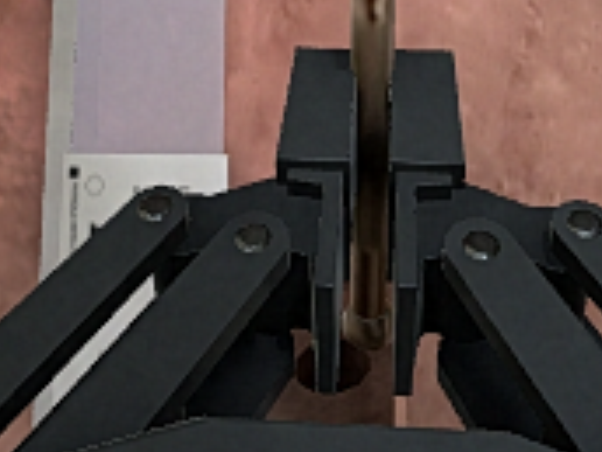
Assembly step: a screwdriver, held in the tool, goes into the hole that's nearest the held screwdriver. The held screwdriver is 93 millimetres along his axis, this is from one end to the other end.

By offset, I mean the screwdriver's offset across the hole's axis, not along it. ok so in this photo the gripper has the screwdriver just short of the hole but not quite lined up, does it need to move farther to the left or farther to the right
farther to the left
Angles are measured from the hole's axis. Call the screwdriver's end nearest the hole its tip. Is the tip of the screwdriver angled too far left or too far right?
Too far left
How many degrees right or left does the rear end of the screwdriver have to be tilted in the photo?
2.5° left.
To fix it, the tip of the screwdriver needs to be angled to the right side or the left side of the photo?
It needs to be angled to the right side.
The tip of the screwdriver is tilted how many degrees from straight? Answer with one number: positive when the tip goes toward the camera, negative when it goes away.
-18.8°
